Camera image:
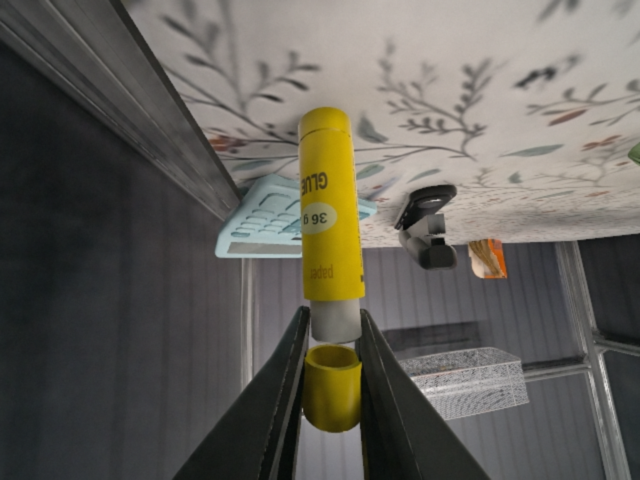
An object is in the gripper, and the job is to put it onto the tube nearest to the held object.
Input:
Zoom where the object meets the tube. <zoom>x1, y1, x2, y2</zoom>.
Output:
<zoom>260, 290, 400, 430</zoom>
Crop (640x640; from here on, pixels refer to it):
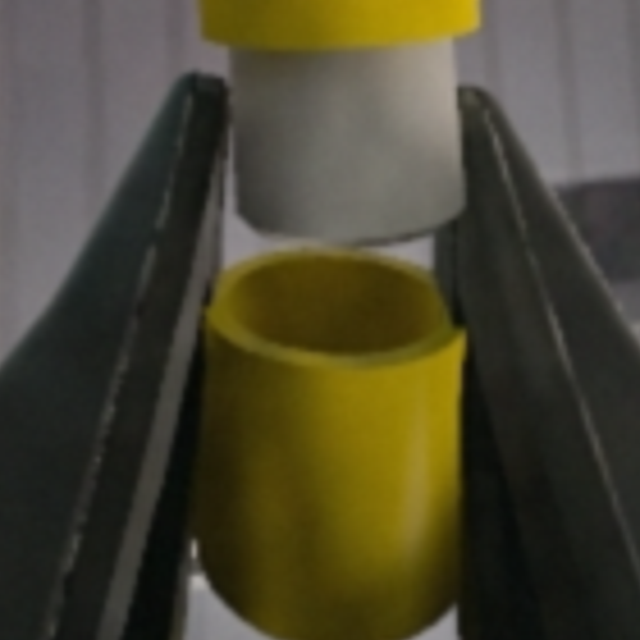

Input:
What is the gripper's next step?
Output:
Swing the object's rear end 4 deg to the right, pivoting on its leading end. Shift the object 0.0018 m to the right and 0.0126 m toward the viewer. Then guide it straight on.

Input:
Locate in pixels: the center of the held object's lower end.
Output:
[334, 300]

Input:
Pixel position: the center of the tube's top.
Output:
[349, 212]

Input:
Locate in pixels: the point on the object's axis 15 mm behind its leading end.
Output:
[332, 466]

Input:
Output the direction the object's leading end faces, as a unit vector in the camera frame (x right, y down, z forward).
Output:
[0.02, -0.99, 0.11]

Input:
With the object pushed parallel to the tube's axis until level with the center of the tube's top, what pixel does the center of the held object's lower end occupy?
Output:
[327, 172]
